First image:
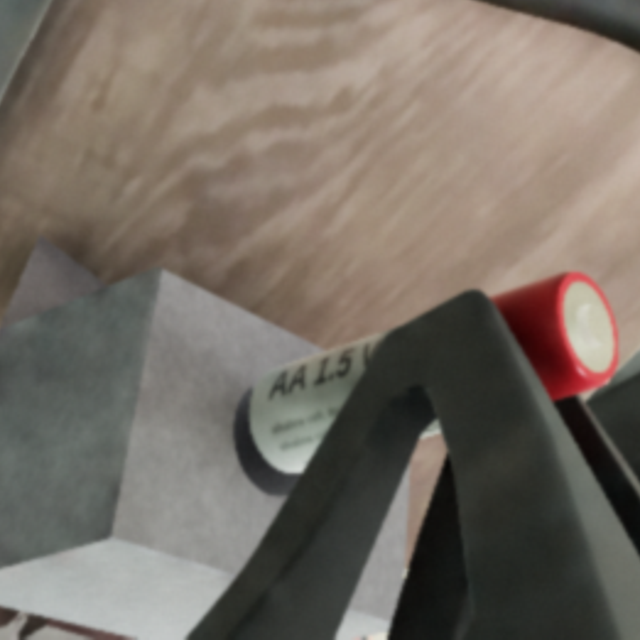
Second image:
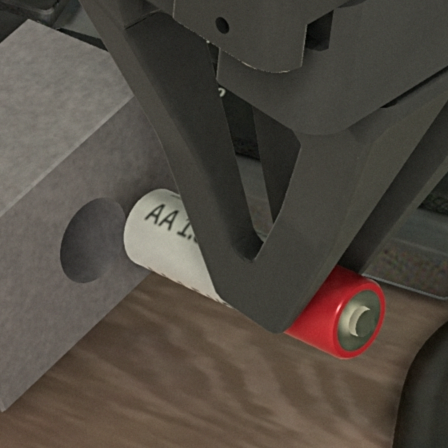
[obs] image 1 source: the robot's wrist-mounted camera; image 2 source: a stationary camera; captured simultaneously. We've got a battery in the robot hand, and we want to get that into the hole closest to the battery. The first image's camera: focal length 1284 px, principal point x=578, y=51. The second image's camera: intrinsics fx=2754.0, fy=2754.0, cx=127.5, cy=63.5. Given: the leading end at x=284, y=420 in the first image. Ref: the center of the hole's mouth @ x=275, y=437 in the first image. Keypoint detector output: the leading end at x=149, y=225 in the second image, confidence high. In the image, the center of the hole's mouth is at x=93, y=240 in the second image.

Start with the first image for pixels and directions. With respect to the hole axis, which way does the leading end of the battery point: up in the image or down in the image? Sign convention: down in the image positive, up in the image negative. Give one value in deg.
0
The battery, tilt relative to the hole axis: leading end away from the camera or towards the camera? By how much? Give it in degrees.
away, 1°
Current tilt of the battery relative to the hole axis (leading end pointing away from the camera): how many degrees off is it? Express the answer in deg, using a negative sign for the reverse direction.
1
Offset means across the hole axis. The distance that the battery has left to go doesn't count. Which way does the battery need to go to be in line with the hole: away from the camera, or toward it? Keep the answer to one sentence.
It needs to go away from the camera.
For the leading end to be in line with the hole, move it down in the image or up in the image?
down
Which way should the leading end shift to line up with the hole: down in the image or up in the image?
down
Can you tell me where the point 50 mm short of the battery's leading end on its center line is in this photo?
x=598, y=323
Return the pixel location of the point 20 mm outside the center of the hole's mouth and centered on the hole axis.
x=385, y=404
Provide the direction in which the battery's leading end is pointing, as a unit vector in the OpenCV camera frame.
[-0.83, 0.35, 0.43]
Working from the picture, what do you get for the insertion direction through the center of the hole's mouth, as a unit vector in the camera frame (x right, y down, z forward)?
[-0.84, 0.35, 0.42]
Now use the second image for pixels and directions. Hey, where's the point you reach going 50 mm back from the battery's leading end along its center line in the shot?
x=365, y=323
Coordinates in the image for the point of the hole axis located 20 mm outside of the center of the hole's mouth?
x=173, y=279
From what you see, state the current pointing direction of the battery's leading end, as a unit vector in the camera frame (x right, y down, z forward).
[-0.70, -0.28, 0.66]
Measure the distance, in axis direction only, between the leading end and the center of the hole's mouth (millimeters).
8.4 mm
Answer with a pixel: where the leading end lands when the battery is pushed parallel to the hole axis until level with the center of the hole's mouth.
x=116, y=209
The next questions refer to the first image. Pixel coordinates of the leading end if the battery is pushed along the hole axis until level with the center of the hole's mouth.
x=239, y=434
